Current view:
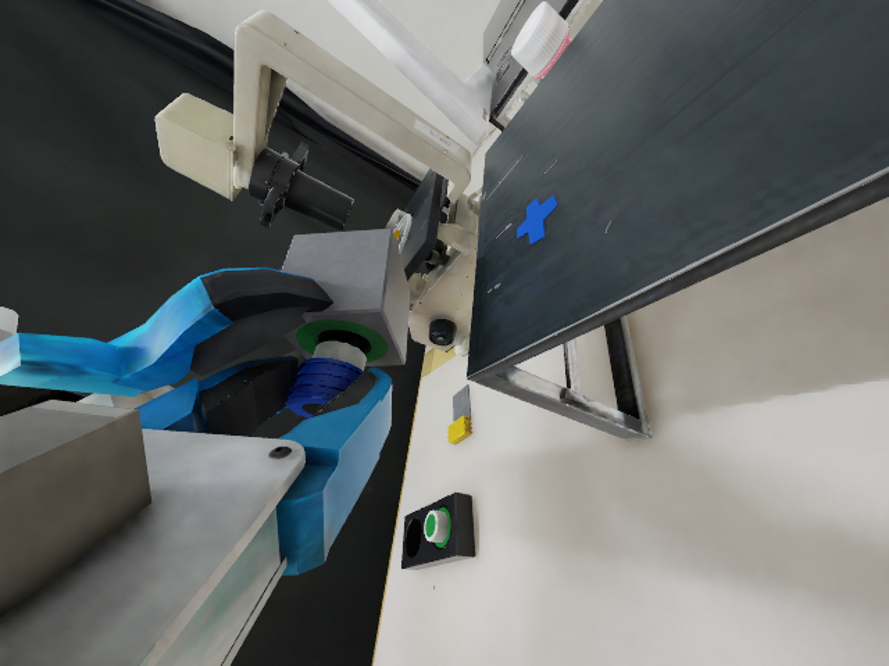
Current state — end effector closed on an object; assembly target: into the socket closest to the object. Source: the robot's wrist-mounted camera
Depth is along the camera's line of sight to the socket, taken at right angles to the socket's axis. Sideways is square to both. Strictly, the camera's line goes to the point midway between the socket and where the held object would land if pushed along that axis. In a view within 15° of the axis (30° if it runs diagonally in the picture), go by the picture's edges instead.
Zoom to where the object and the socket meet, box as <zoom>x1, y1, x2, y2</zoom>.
<zoom>310, 270, 450, 410</zoom>
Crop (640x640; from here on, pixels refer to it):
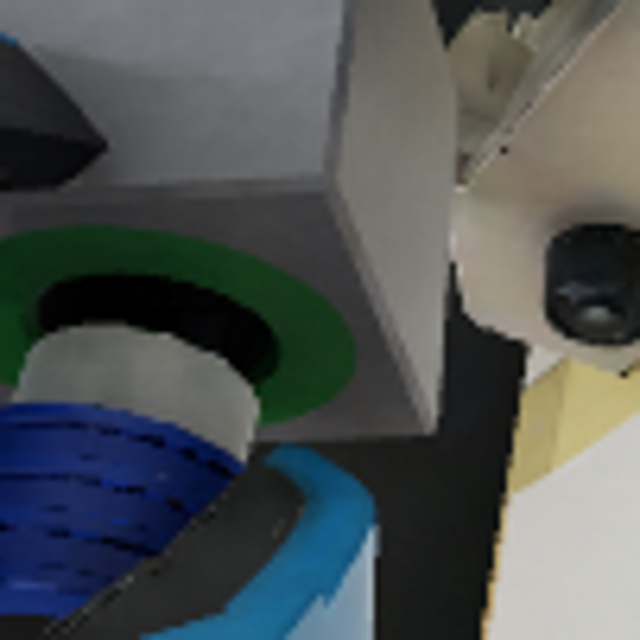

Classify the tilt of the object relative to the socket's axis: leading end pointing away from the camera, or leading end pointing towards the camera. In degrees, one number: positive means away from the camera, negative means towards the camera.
1

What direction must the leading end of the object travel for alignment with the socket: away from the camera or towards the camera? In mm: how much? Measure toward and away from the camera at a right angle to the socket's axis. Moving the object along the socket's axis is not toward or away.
away, 0.1 mm

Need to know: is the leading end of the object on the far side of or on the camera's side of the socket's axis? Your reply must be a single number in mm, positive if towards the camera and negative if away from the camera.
0.1

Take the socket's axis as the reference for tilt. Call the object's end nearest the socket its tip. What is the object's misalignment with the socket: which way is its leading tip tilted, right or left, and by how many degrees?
Right, 6 degrees

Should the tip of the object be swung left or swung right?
It should be swung left.

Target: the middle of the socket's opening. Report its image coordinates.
(153, 339)

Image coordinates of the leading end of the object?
(146, 383)

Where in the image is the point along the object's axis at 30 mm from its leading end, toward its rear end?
(84, 583)

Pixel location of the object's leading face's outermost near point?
(156, 327)

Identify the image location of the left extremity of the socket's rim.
(25, 320)

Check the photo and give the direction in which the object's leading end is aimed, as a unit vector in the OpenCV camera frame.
[0.08, -0.82, 0.57]

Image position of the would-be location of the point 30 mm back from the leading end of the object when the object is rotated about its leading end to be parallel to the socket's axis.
(110, 587)

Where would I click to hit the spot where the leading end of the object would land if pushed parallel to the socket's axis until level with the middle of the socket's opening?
(154, 339)
